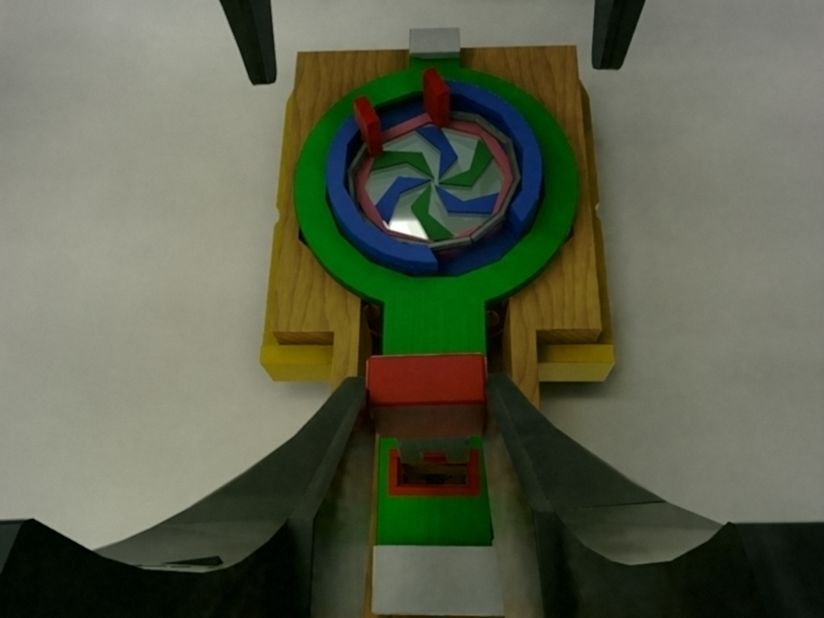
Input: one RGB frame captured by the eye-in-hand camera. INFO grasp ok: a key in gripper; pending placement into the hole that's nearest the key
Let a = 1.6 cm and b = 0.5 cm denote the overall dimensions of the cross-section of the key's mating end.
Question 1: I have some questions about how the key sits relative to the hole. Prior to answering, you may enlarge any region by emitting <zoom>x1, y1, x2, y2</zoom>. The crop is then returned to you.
<zoom>350, 340, 520, 510</zoom>
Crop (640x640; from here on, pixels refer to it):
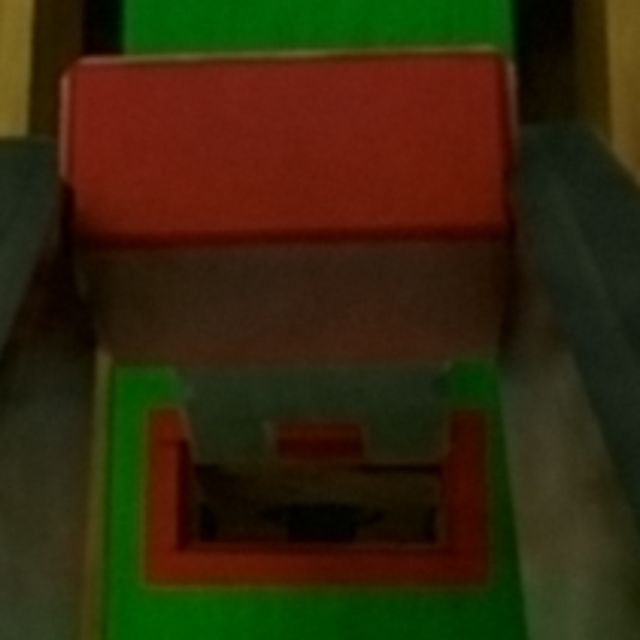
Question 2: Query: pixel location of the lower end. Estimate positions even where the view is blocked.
(322, 437)
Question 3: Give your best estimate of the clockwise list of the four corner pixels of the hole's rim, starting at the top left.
(185, 446), (447, 447), (449, 546), (183, 545)
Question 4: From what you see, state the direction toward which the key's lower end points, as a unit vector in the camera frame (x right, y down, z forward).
[0.06, 0.45, 0.89]
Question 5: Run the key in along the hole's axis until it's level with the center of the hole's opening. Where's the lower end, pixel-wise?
(324, 459)
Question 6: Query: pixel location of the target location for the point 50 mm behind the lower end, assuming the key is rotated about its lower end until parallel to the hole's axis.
(300, 220)
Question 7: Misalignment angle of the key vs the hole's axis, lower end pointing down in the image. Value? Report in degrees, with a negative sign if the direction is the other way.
4
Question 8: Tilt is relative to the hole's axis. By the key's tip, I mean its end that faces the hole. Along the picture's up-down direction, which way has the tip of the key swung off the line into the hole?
Downward
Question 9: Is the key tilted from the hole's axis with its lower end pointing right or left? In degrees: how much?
right, 1°
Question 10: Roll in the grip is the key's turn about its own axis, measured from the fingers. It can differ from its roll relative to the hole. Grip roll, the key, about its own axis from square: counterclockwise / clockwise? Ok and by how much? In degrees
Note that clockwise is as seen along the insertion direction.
0°
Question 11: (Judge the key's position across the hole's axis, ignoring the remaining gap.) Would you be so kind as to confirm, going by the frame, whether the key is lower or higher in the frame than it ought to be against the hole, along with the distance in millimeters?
Higher, 2 mm
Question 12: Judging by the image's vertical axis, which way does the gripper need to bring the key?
Down
